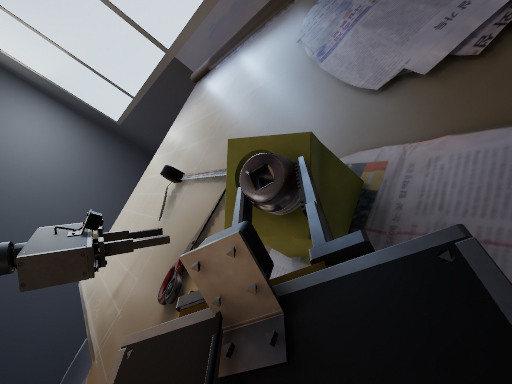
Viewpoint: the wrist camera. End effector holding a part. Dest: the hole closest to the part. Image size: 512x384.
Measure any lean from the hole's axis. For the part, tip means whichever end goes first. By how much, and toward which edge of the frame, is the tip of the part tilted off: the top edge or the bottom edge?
4.5° toward the bottom edge
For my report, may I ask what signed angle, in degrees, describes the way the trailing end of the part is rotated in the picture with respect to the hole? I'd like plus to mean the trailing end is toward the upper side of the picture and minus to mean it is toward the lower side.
+4.5°
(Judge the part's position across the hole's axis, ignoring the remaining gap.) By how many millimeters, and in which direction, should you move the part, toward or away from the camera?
22.5 mm away from the camera
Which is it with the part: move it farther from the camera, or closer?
Move it farther from the camera, 22.5 mm.
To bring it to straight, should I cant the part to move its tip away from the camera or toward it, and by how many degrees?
Tip away from the camera, 2.7°
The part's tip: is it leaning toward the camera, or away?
toward
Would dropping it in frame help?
No
